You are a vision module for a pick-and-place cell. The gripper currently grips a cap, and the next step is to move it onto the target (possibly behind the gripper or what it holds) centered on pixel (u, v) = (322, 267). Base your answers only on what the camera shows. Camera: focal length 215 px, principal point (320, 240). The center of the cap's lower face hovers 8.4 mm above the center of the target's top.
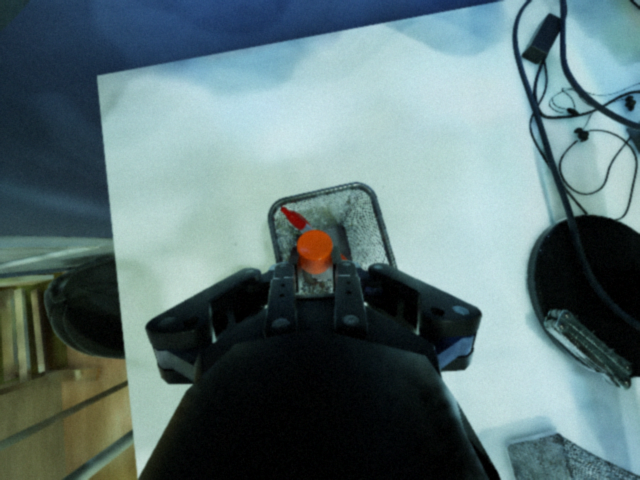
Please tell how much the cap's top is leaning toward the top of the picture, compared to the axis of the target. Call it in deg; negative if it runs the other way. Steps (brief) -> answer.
Leading end at (315, 259)
20 mm back along its center line: (314, 247)
If it were straight, that would be at (315, 257)
The difference has a component of 9.8 px toward the top of the picture
At about 1.32 px/mm, that's 9.8 / 1.32 = 7.4 mm
Its top leans asin(7.4 / 20) = 22° that way, so its leading end points toward the bottom of the picture
So: 22
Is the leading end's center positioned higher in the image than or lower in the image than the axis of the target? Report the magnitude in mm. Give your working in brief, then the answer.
Leading end at (315, 259), target at (322, 267)
Gap along the axis ≈ 8.4 mm
Pushed straight on, it lands at (315, 259)
Its miss has a component of 7.8 px toward the top of the picture
Scale that way ≈ 1.15 px/mm
Offset = 7.8 / 1.15 = 6.8 mm
So: higher, 6.8 mm
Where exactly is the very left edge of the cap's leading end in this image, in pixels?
(299, 259)
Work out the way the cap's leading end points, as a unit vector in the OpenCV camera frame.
[0.01, 0.52, 0.85]
